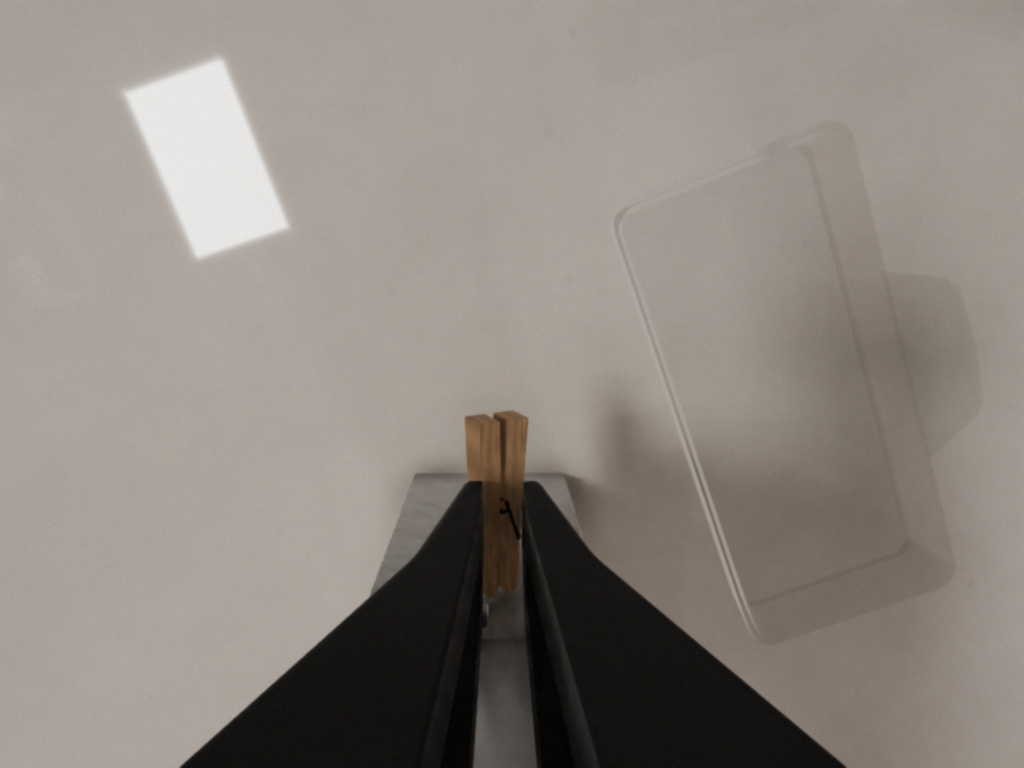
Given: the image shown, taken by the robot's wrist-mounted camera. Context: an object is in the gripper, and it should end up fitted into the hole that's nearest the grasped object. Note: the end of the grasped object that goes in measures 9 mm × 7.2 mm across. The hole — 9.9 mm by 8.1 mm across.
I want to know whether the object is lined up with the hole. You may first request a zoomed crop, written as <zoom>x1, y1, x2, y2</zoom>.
<zoom>380, 410, 650, 680</zoom>
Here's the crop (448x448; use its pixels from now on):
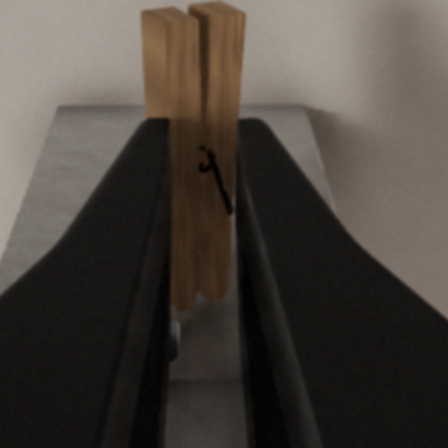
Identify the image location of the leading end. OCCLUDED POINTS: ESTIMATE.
[189, 293]
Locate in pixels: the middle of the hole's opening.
[137, 341]
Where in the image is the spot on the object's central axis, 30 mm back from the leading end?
[193, 64]
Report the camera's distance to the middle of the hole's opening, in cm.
12.5 cm
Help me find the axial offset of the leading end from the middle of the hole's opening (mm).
2 mm
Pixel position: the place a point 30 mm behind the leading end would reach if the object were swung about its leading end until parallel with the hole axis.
[188, 65]
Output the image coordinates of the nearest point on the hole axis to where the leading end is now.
[137, 322]
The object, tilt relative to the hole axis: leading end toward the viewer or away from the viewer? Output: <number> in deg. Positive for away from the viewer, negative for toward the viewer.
0
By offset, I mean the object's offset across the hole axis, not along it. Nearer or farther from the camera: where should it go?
nearer
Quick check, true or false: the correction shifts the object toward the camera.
True
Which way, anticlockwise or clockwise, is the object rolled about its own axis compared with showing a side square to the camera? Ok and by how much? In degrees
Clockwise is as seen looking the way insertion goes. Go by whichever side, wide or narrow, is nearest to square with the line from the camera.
Anticlockwise, 28 degrees
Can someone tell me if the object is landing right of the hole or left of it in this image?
It's landing right of it.
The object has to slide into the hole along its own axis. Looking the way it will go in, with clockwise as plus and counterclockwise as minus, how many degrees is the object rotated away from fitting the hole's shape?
-28°
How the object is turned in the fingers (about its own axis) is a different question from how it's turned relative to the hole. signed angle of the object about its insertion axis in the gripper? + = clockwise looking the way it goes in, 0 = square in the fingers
-28°
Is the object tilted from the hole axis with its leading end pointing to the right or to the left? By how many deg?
Left, 1 degree
